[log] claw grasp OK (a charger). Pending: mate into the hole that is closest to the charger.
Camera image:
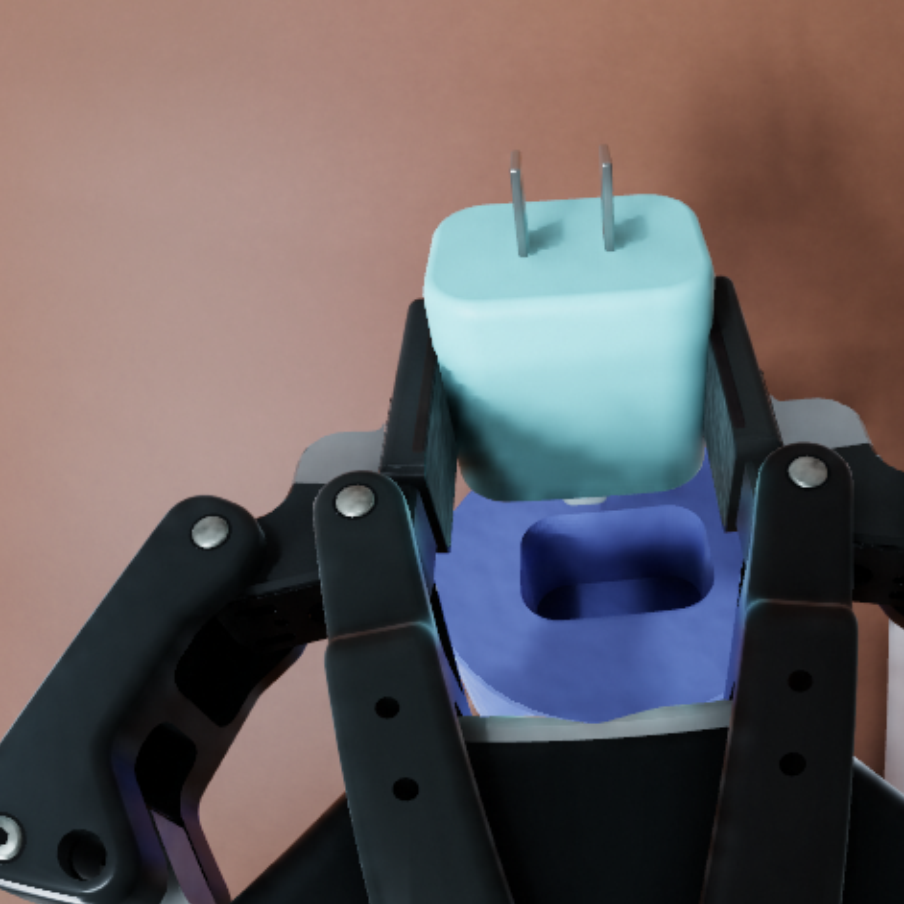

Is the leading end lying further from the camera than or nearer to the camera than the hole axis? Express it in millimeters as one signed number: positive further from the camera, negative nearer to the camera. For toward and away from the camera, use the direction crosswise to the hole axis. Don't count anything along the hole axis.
-9.2
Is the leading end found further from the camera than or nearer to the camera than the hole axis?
nearer
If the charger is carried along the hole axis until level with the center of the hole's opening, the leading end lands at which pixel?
[597, 594]
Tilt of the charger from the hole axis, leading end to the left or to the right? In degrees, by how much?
left, 1°
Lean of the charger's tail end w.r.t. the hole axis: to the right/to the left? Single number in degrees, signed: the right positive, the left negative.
1
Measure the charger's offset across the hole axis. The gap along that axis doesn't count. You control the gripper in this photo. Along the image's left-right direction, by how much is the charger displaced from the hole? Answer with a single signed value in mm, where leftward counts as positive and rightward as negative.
+4.9 mm
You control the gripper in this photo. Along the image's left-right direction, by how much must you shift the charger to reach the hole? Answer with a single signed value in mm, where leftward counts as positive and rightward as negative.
-4.9 mm
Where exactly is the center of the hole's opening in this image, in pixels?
[615, 560]
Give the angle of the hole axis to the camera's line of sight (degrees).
34°
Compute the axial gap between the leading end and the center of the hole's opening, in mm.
37.6 mm
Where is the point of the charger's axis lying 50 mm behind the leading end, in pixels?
[569, 295]
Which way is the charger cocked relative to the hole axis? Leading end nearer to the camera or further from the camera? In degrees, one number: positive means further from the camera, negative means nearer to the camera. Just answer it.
0
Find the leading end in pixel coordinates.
[585, 496]
